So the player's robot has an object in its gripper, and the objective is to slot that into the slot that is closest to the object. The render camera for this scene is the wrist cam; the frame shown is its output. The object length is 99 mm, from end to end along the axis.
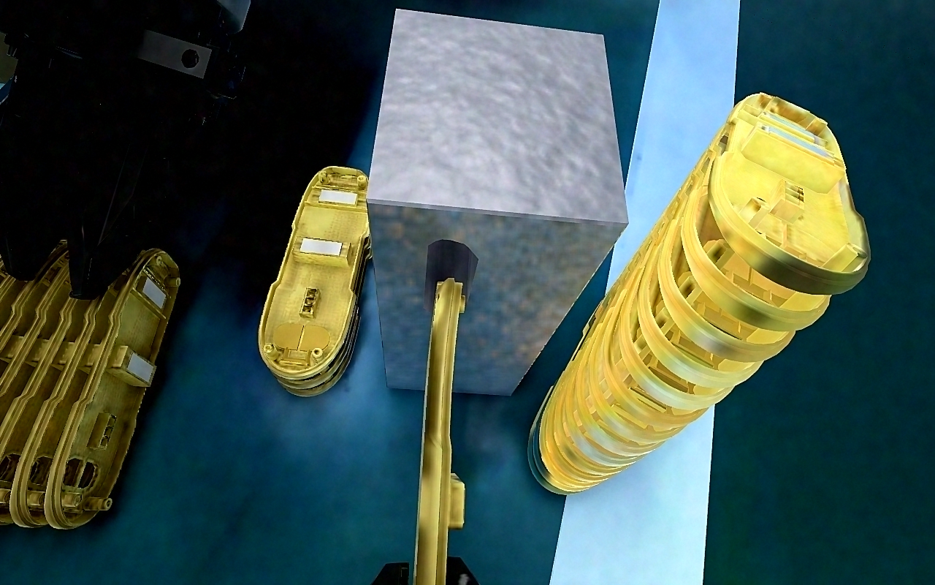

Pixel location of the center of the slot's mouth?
(448, 282)
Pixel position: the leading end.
(448, 283)
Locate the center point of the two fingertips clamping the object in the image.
(426, 571)
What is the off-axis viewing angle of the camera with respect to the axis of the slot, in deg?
62 deg
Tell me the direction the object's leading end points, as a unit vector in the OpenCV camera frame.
[0.04, -0.96, 0.26]
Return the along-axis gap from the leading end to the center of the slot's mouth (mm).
2 mm
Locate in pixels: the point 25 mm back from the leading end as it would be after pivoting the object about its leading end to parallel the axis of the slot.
(442, 388)
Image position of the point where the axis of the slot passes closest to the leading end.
(448, 289)
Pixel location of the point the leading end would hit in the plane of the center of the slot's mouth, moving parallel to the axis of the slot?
(449, 275)
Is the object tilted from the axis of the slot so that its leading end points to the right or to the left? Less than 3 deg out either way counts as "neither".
neither
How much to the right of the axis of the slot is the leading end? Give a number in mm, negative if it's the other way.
0
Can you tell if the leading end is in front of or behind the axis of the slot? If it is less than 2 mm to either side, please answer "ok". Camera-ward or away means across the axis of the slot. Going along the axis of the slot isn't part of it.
In front
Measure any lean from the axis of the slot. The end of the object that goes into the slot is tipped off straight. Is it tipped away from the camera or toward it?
toward
